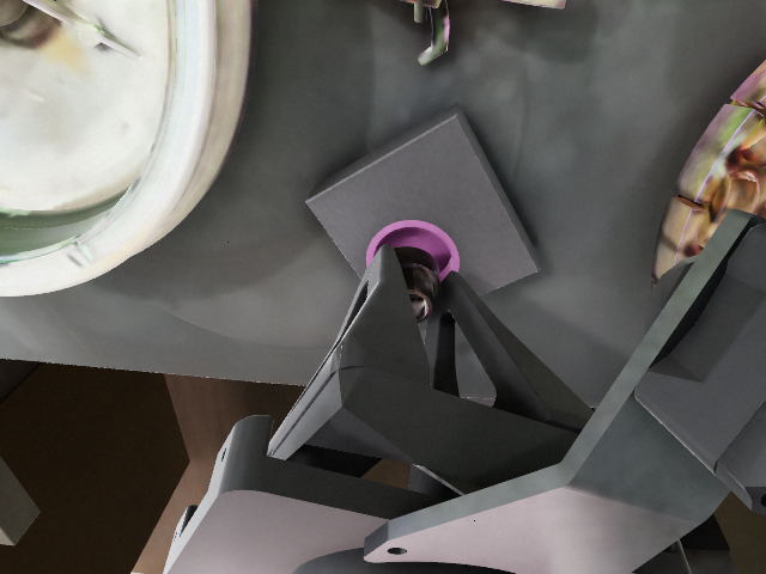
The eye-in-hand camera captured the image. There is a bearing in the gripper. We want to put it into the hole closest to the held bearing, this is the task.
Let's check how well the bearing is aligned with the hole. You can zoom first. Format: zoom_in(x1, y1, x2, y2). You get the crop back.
zoom_in(310, 170, 500, 360)
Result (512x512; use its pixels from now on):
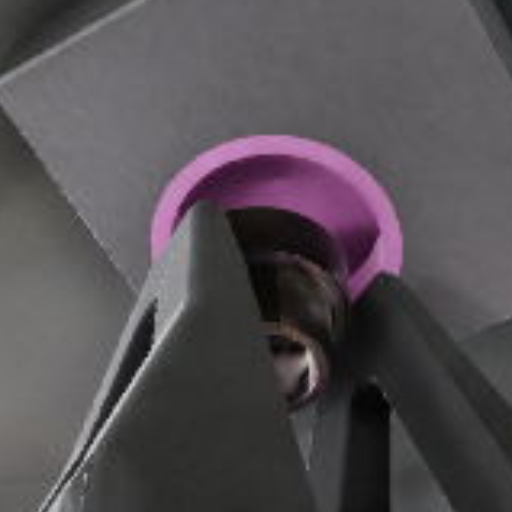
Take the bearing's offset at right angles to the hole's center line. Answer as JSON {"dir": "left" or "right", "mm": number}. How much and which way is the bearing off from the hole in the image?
{"dir": "left", "mm": 2.0}
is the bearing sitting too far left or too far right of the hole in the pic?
too far left
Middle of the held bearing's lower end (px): [257, 273]
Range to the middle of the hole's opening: 19.8 cm
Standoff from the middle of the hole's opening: 0.0062 m
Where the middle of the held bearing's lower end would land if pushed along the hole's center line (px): [260, 251]
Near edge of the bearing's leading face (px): [269, 203]
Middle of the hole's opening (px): [275, 250]
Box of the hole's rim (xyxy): [169, 154, 381, 339]
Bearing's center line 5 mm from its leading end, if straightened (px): [254, 292]
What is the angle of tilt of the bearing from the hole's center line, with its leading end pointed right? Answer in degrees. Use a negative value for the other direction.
-7
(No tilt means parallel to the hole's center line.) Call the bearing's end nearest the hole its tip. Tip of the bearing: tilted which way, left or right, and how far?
7° to the left
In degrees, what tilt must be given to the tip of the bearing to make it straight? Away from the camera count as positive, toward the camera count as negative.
+11°
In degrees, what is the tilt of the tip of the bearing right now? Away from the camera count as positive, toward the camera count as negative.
-11°
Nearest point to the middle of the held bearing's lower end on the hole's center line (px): [272, 272]
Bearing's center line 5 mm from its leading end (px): [257, 298]
